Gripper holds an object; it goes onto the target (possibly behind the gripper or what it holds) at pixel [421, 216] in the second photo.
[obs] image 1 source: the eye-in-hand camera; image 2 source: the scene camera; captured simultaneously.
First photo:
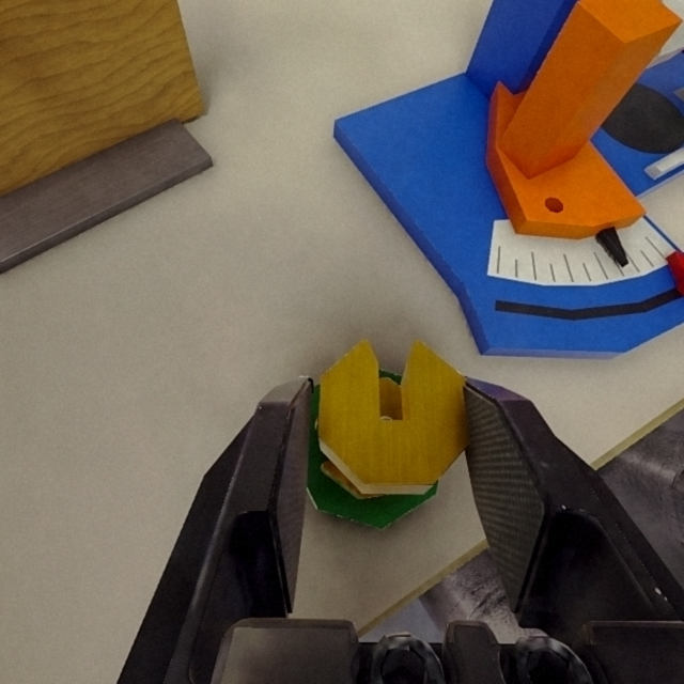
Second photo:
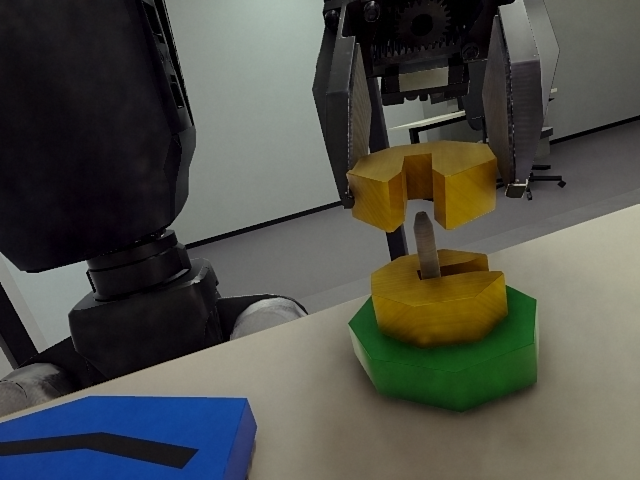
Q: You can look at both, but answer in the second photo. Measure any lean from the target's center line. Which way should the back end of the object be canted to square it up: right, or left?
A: It should be canted left.

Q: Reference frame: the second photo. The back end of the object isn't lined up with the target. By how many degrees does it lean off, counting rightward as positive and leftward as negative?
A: +5.4°

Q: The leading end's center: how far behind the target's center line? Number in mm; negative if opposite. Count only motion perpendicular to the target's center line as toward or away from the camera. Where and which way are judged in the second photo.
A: 0.2

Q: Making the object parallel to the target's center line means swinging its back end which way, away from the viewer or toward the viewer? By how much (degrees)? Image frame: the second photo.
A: Away, 7.7°

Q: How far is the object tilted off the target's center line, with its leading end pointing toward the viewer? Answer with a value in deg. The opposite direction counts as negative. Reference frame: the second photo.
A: -7.7
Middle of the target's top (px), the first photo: (387, 424)
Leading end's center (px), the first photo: (389, 422)
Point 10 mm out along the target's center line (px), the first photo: (395, 417)
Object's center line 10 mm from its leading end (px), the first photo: (393, 409)
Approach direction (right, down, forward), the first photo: [-0.09, 0.37, 0.93]
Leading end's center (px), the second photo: (420, 203)
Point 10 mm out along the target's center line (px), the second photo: (415, 181)
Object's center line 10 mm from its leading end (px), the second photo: (418, 169)
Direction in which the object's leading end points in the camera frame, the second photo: [0.17, 0.89, 0.42]
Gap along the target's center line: 3.6 mm
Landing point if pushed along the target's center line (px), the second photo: (422, 215)
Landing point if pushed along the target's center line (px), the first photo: (386, 424)
